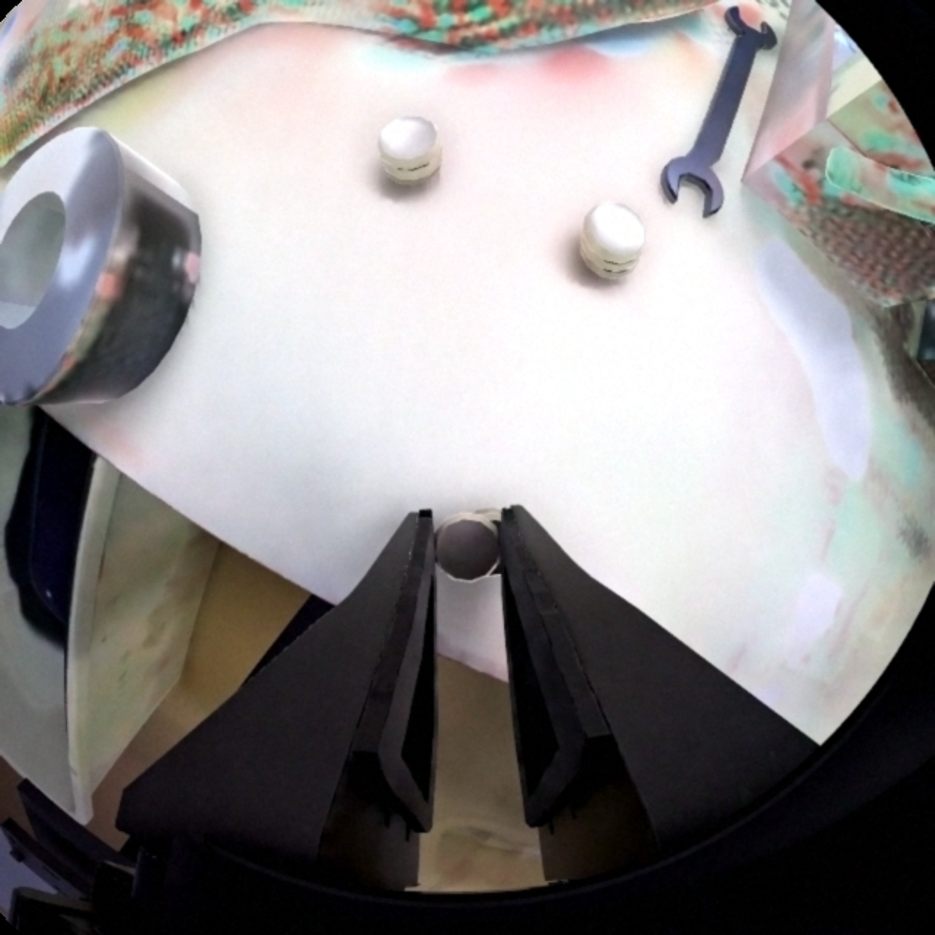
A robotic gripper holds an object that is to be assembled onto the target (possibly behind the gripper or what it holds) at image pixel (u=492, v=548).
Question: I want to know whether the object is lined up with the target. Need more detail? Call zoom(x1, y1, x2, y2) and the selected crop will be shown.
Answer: zoom(350, 430, 560, 640)
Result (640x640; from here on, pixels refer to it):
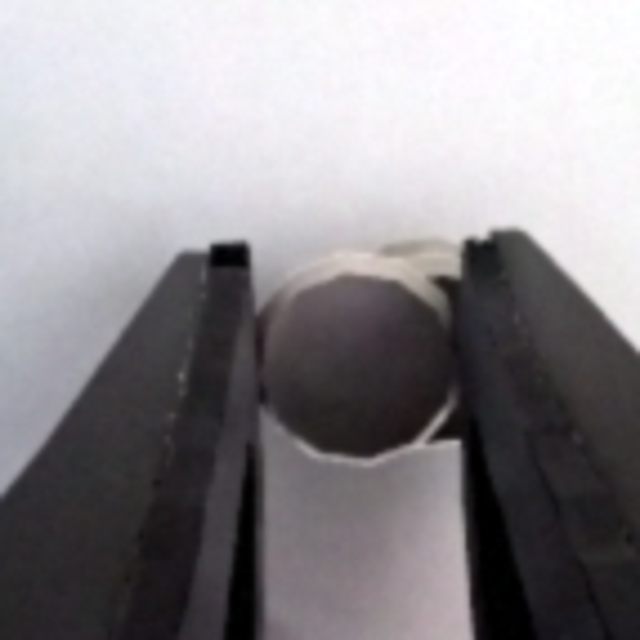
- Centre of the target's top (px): (433, 361)
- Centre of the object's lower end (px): (356, 353)
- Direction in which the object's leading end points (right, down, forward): [-0.02, -0.07, 1.00]
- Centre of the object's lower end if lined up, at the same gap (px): (436, 373)

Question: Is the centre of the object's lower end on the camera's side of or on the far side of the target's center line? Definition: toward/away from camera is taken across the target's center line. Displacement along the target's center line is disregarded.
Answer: Camera's side

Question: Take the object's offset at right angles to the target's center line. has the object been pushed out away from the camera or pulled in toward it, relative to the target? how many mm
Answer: pulled in toward the camera, 2.5 mm

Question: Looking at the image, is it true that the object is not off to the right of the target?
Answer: Yes

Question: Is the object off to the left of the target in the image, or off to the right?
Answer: It's off to the left.
